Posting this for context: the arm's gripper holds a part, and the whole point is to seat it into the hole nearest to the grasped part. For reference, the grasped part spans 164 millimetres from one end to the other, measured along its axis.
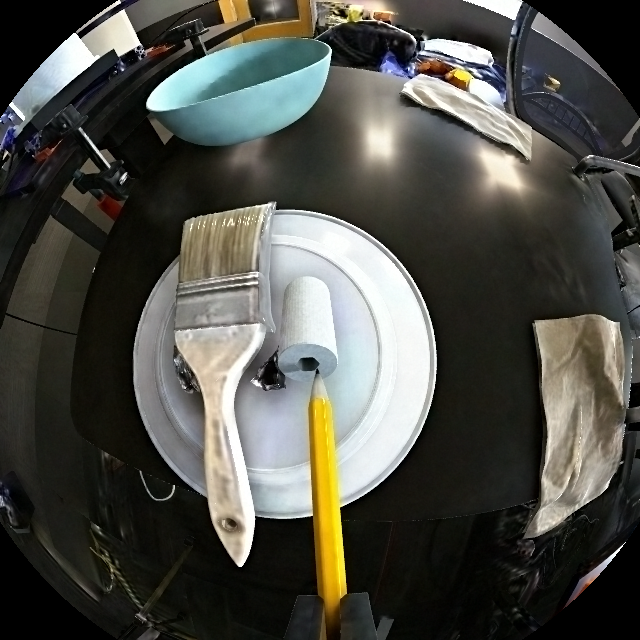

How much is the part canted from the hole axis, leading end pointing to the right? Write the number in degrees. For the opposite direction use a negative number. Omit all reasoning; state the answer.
0
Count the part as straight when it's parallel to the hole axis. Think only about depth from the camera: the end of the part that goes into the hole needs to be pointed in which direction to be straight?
Away from the camera
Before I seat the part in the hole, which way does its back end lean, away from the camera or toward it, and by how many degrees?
Away from the camera, by 6 degrees.
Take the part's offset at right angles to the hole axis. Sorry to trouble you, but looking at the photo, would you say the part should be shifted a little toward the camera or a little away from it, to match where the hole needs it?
toward
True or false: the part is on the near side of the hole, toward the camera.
False
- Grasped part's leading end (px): [317, 368]
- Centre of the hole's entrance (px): [307, 364]
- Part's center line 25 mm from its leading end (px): [321, 435]
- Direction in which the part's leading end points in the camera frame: [-0.06, -0.72, 0.69]
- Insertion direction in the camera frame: [-0.05, -0.65, 0.76]
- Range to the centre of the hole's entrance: 9.3 cm
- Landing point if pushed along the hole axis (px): [317, 366]
